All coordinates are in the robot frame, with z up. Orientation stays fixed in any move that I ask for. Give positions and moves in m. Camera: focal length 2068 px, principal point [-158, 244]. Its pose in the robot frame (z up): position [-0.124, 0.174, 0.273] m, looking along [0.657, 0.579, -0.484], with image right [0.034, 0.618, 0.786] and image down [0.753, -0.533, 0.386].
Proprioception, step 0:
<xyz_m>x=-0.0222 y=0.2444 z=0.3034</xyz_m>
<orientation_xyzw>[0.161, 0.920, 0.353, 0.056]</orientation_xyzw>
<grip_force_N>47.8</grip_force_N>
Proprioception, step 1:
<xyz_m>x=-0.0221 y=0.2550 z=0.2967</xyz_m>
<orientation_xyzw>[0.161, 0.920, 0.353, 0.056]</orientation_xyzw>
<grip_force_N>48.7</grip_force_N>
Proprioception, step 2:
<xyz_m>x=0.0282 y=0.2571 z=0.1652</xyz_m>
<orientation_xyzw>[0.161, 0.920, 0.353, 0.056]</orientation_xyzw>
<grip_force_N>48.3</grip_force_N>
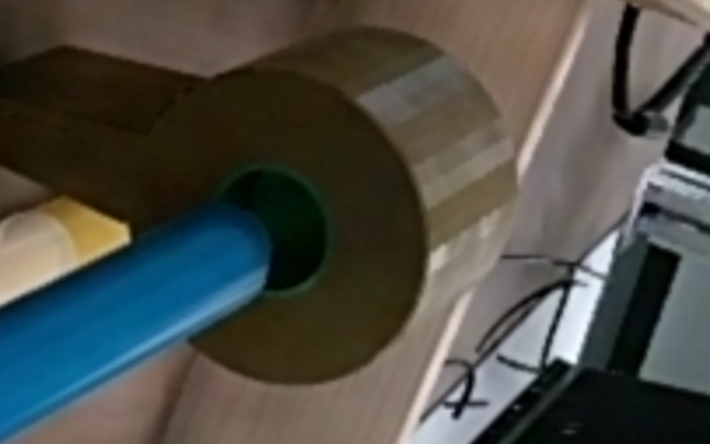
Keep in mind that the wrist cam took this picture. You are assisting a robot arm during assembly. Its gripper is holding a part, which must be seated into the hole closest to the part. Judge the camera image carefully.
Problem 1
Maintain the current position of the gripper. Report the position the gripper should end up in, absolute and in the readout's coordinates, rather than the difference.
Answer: x=0.0282 y=0.2571 z=0.1652

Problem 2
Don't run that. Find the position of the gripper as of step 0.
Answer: x=-0.0222 y=0.2444 z=0.3034

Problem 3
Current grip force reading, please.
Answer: 48.3 N

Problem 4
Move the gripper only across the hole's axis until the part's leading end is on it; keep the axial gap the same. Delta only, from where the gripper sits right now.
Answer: x=-0.0031 y=0.0011 z=0.0033
